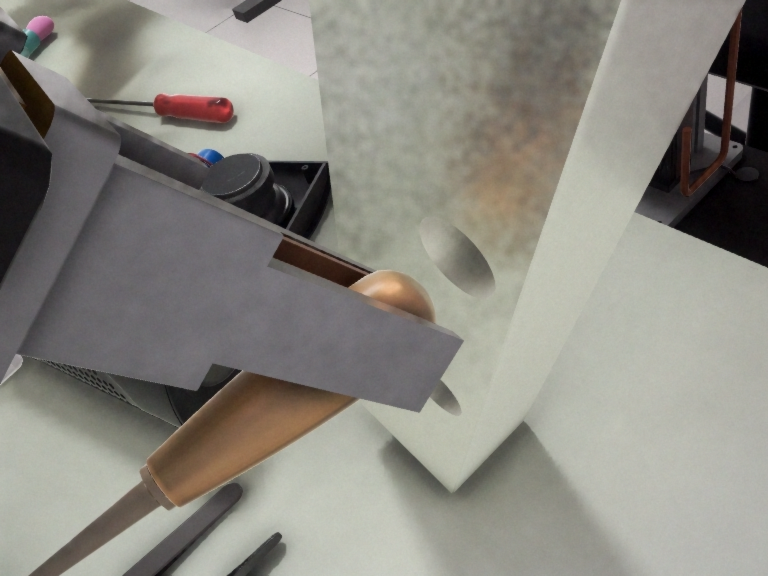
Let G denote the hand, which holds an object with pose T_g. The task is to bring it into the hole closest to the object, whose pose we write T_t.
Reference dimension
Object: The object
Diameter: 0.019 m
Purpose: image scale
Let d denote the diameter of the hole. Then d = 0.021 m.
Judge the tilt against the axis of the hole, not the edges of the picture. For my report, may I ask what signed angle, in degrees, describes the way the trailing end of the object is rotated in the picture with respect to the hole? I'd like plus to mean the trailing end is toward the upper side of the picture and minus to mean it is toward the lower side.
+5°

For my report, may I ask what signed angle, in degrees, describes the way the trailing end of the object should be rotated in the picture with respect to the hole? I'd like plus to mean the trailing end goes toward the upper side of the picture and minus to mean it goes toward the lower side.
-5°

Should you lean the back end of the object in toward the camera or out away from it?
toward

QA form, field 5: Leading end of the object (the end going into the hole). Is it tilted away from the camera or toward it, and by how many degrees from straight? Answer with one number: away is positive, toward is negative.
-6°
